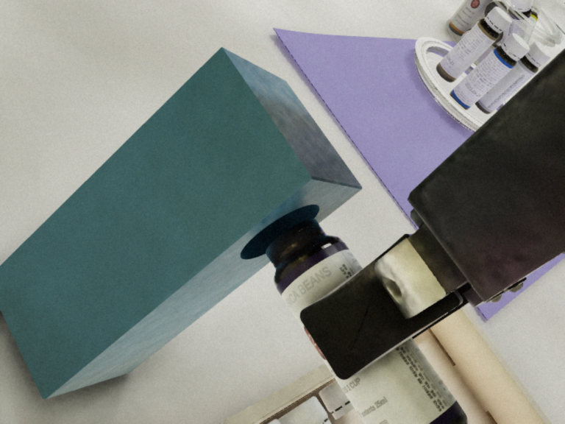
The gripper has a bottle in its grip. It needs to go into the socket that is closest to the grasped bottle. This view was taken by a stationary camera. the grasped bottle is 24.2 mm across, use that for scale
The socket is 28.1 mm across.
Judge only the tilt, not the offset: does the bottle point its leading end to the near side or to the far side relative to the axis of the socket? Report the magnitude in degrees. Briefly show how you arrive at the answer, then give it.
If it were straight, the bottle would be seen about 76° from end-on
It's seen about 75° from end-on
Its back end leans 76 - 75 = 1° to the near side, so its leading end points to the far side
So: 1° to the far side

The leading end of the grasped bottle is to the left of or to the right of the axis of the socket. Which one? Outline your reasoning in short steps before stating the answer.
Leading end at (291, 237), socket at (280, 232)
Gap along the axis ≈ 3.0 mm
Pushed straight in, it lands at (285, 229)
Its miss has a component of 6.5 px right
Scale that way ≈ 3.32 px/mm
Offset = 6.5 / 3.32 = 2.0 mm
So: right

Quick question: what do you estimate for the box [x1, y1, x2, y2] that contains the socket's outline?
[240, 204, 319, 259]

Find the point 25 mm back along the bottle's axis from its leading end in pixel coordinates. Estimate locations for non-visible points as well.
(338, 306)

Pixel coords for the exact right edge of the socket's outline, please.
(319, 207)

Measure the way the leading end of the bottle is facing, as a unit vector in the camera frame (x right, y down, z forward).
[-0.54, -0.79, 0.29]

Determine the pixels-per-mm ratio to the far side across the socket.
0.8

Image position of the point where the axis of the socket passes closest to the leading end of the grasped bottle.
(285, 240)

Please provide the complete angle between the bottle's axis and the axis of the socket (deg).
1
